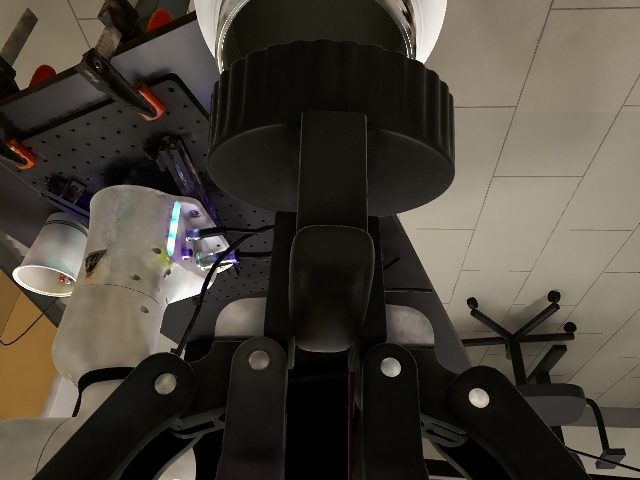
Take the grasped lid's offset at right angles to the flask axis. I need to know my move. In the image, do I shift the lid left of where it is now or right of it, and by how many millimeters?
Left of it, 6.1 mm
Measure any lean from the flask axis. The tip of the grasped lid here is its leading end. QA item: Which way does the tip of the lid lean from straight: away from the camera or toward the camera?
The tip leans 19° toward the camera.
